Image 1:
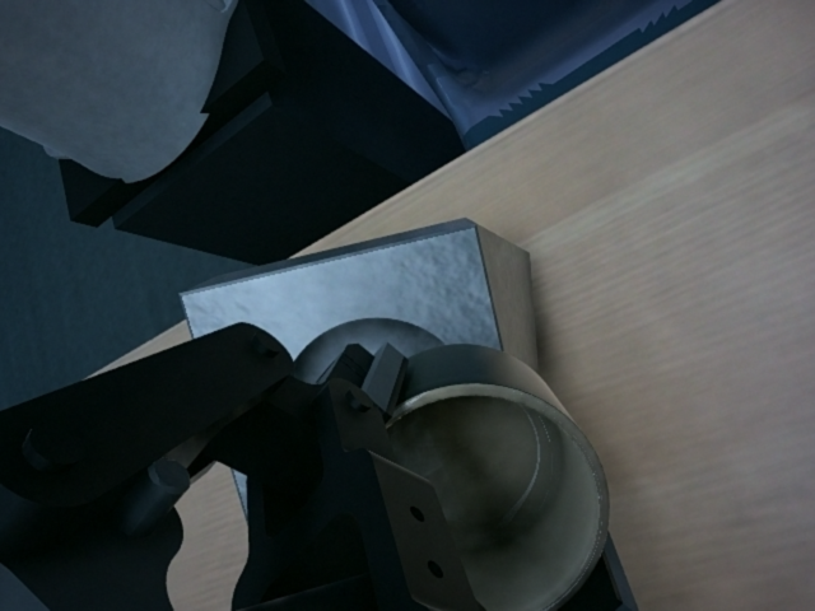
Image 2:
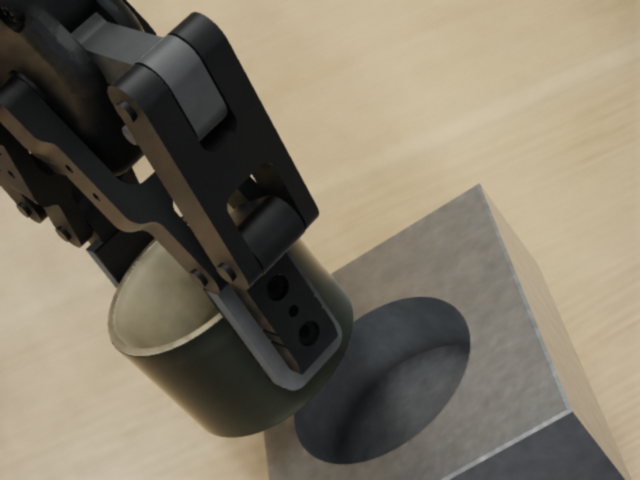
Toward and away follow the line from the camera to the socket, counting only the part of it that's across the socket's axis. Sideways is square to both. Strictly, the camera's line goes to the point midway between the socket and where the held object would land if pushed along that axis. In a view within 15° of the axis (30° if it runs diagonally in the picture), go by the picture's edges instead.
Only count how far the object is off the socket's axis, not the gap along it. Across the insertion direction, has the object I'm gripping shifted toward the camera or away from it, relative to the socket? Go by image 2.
It has shifted away from the camera.
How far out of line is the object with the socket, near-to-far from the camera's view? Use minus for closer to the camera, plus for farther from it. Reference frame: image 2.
+13.4 mm
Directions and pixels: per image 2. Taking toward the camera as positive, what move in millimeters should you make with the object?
13.4 mm
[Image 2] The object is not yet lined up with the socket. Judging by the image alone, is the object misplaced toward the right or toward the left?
Toward the left
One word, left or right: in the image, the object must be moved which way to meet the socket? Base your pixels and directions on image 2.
right
